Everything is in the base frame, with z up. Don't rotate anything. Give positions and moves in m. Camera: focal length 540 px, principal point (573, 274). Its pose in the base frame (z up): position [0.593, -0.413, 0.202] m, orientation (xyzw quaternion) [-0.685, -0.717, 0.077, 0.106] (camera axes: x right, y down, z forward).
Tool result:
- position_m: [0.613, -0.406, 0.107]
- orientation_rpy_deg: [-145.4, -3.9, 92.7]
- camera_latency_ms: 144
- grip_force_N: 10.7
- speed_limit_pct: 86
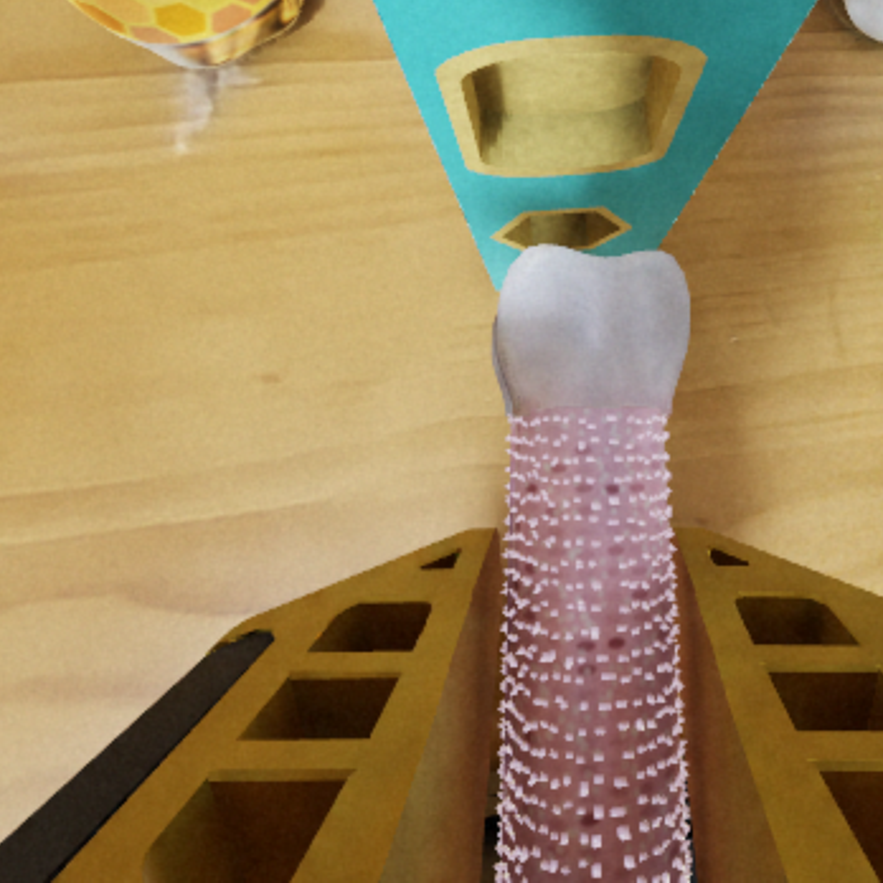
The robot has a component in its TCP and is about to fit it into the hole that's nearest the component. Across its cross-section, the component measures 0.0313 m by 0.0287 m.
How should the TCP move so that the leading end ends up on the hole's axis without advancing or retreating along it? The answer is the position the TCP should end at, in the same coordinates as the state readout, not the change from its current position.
[0.613, -0.406, 0.113]
